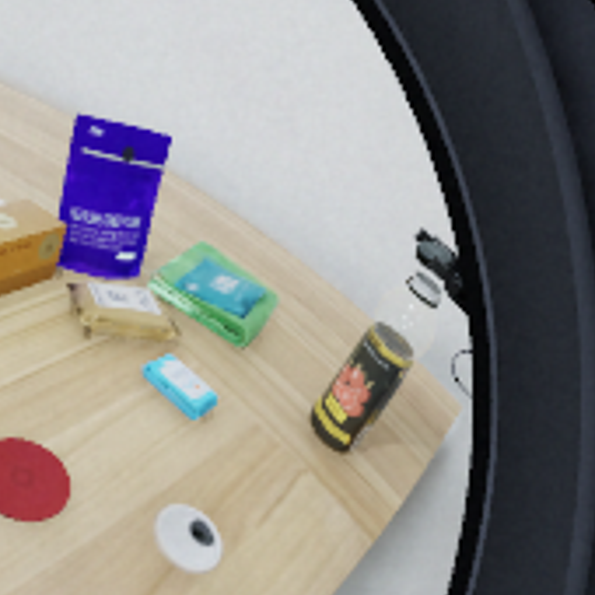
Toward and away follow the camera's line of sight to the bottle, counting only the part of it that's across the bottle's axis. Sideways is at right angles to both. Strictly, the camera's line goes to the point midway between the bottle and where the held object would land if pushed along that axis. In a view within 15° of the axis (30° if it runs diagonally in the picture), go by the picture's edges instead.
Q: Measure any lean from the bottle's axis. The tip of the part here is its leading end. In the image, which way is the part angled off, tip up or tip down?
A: Tip down
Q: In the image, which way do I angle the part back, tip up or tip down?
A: Tip up
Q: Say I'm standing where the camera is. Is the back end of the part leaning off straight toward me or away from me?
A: Toward
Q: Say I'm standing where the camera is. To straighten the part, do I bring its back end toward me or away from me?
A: Away
